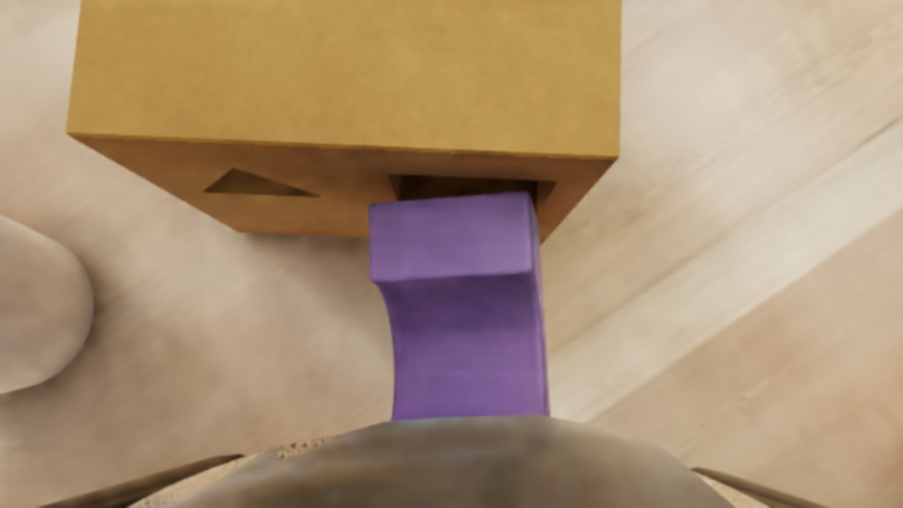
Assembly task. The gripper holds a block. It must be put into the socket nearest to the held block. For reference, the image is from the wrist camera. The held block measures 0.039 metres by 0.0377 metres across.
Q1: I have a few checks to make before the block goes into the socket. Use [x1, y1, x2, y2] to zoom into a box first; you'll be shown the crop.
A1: [260, 100, 600, 440]
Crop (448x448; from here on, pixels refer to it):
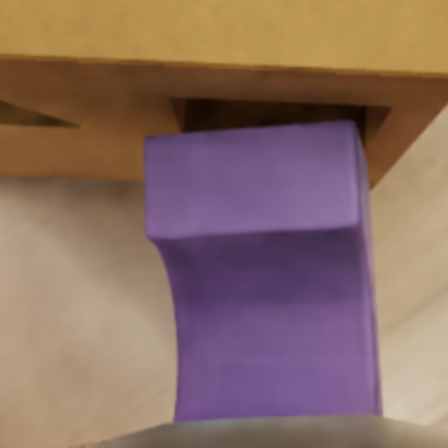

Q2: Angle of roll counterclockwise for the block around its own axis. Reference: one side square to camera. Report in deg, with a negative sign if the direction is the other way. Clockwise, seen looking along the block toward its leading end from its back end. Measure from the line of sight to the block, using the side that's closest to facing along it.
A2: 8.5

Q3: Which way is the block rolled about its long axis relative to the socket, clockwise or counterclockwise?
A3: counterclockwise

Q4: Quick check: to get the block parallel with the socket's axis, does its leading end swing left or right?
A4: right

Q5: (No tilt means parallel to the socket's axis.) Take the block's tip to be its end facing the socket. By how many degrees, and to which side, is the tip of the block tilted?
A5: 4.9° to the left

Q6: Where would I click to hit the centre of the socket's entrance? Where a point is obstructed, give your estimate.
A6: (277, 126)

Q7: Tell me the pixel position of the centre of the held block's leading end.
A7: (264, 148)

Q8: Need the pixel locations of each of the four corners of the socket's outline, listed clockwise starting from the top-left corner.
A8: (168, 96), (393, 106), (365, 150), (183, 142)

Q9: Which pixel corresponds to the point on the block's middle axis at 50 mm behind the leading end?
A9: (276, 414)

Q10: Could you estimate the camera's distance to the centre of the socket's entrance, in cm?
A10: 18.8 cm

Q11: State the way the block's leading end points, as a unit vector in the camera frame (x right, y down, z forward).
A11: [-0.04, -0.99, 0.16]

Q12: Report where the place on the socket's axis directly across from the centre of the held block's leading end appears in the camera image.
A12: (276, 151)

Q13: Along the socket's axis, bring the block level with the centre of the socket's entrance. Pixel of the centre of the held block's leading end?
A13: (265, 123)
